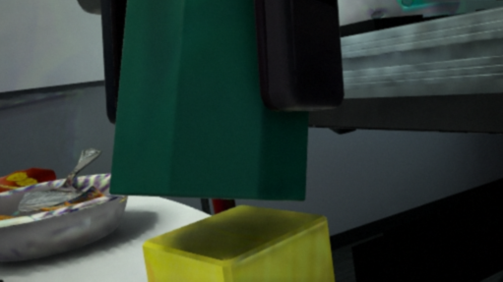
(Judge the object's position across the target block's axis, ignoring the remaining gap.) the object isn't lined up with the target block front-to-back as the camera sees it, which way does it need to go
back, away from the camera
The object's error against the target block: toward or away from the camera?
Toward
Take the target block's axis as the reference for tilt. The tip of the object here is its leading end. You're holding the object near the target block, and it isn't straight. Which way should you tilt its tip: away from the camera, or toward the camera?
away
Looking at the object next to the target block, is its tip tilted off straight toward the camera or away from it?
Its tip is tilted off toward the camera.
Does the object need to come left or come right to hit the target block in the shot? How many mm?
Right, 4.4 mm
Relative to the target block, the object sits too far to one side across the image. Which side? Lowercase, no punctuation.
left
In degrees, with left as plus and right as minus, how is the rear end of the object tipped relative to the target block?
-12°
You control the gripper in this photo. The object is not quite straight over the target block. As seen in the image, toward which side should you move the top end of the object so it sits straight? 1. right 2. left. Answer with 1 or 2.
2
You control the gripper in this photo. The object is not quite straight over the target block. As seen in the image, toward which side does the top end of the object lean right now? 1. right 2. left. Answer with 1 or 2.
1
